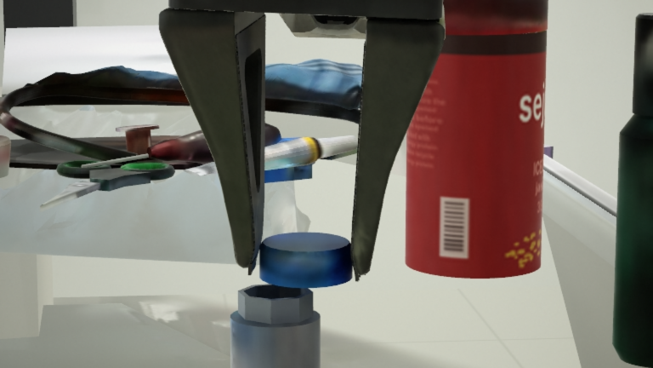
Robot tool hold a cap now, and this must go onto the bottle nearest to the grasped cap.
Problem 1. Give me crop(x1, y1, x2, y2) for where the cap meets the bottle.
crop(180, 138, 410, 368)
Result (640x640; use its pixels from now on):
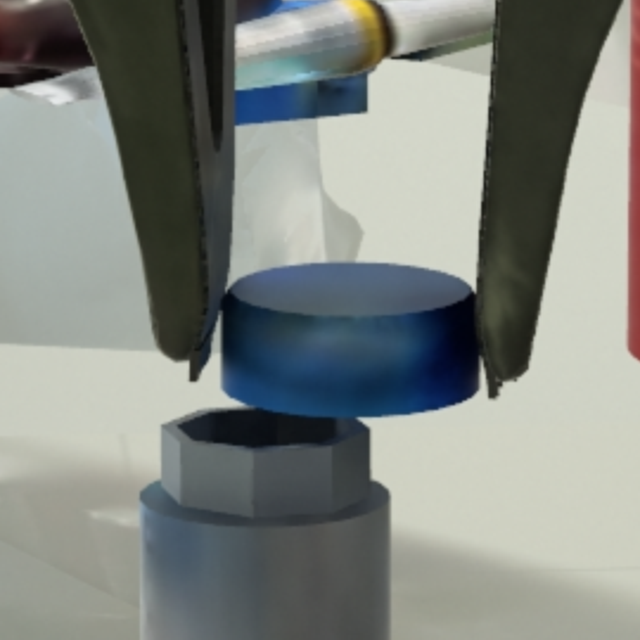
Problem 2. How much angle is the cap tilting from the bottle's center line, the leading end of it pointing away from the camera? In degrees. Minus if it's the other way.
1
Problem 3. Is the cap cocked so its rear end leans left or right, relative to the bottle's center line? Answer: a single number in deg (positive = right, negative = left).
0
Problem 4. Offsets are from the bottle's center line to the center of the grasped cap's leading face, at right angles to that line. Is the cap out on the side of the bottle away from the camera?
Yes
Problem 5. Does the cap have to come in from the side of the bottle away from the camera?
Yes
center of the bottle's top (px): [264, 426]
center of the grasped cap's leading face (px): [350, 384]
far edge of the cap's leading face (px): [349, 353]
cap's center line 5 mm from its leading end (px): [350, 336]
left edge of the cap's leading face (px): [220, 384]
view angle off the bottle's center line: 76°
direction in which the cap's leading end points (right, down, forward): [-0.01, 0.98, 0.19]
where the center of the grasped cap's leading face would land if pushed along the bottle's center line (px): [350, 414]
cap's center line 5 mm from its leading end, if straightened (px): [350, 335]
